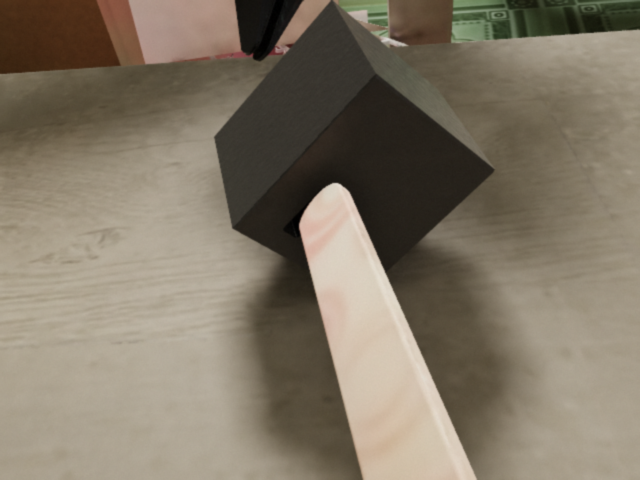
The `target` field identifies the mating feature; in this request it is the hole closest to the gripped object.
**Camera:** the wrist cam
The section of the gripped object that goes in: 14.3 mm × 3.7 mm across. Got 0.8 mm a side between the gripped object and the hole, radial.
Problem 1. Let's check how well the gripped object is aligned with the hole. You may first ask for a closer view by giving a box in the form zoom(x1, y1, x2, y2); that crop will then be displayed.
zoom(100, 30, 450, 380)
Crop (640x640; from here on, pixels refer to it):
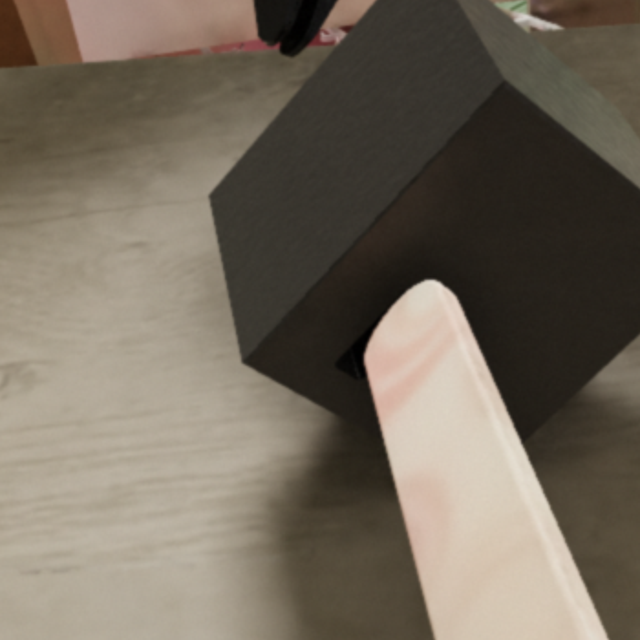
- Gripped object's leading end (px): (403, 311)
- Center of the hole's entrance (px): (383, 335)
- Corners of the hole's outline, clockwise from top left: (407, 287), (434, 305), (360, 381), (332, 365)
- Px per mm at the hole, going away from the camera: 5.6
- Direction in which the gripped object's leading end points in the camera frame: [-0.13, -0.44, 0.89]
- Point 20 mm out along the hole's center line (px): (414, 428)
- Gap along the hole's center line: 0.87 cm
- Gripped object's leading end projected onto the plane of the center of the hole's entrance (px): (390, 274)

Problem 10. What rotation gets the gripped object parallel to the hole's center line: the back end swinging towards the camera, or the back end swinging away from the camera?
Away

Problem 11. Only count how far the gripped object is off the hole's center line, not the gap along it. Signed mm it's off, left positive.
-3.7 mm

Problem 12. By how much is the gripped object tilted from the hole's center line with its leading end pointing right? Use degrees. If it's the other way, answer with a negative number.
0.9

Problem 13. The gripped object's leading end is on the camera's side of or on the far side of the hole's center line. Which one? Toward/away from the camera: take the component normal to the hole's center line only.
Camera's side

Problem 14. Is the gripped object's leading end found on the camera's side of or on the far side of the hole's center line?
Camera's side
